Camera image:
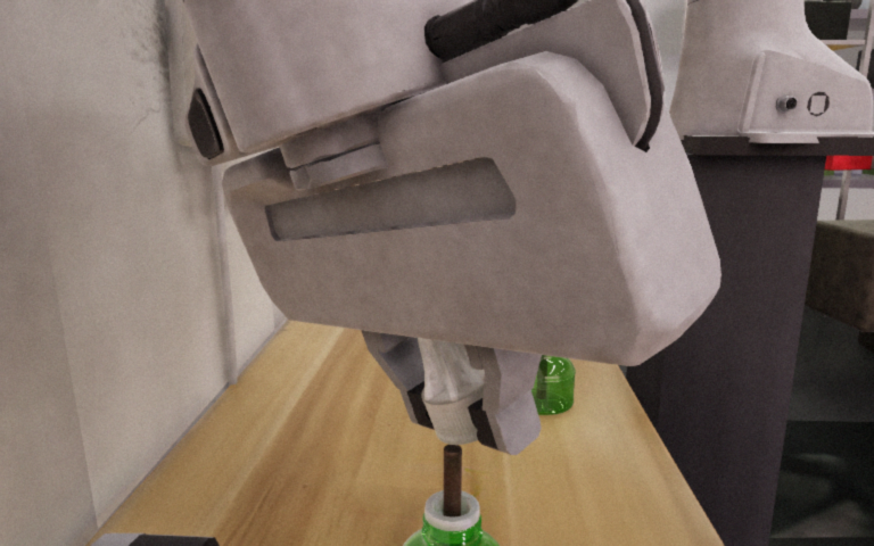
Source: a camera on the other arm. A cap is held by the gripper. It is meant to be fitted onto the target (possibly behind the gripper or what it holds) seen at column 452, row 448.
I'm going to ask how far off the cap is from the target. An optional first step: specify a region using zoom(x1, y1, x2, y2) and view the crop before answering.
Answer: zoom(390, 320, 550, 480)
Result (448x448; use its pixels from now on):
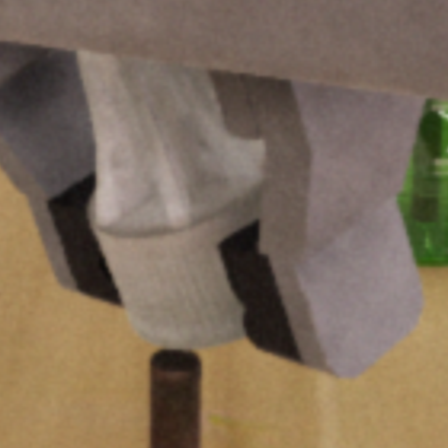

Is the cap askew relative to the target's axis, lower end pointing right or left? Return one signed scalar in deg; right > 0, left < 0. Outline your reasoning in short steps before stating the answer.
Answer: Lower end at (230, 283)
30 mm back along its center line: (149, 92)
If it were straight, that would be at (233, 73)
The difference has a component of 83.5 px left
At about 7.75 px/mm, that's 83.5 / 7.75 = 10.8 mm
Its top leans asin(10.8 / 30) = 21° that way, so its lower end points right
So: 21

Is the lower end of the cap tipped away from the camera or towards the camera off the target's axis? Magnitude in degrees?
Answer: 4° away

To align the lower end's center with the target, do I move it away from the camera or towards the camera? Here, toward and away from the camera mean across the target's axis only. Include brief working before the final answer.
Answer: Lower end at (230, 283), target at (175, 358)
Gap along the axis ≈ 8.8 mm
Pushed straight on, it lands at (229, 342)
Its miss has a component of 17.5 px away from the camera
Scale that way ≈ 3.78 px/mm
Offset = 17.5 / 3.78 = 4.6 mm
So: Towards

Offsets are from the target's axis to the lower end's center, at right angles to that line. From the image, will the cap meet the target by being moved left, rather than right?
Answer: Yes
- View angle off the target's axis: 60°
